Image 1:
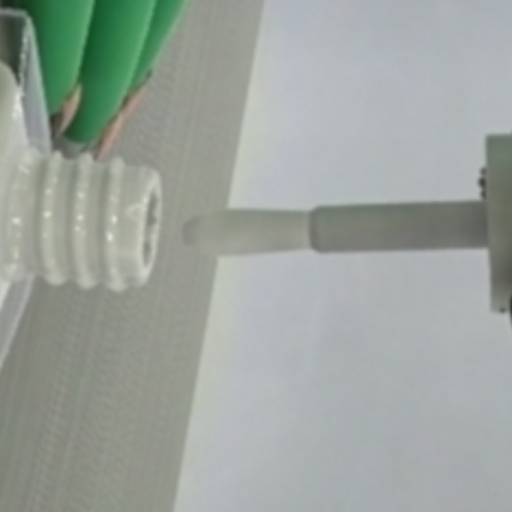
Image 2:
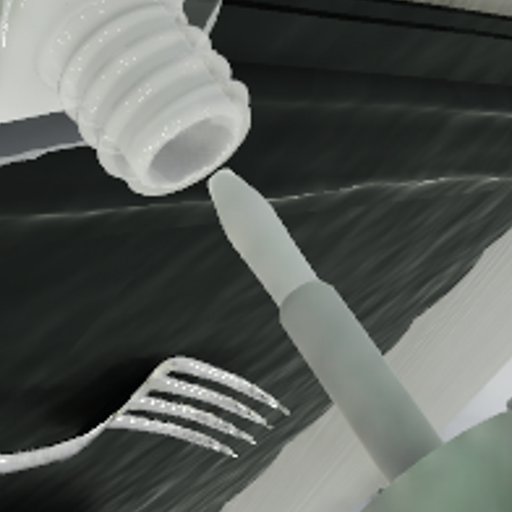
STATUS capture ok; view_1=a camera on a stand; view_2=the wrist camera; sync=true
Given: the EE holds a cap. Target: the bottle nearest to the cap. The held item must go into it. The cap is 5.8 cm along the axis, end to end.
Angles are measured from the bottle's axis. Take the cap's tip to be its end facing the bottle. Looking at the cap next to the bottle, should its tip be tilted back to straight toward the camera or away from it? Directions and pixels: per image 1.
Its tip should be tilted back toward the camera.
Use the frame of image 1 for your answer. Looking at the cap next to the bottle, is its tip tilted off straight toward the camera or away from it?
Its tip is tilted off away from the camera.
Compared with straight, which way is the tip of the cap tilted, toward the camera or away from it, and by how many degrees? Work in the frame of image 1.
Away from the camera, 2°
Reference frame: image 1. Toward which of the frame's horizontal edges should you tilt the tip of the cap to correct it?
Toward the top edge
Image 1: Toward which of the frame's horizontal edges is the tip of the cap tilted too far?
Toward the bottom edge
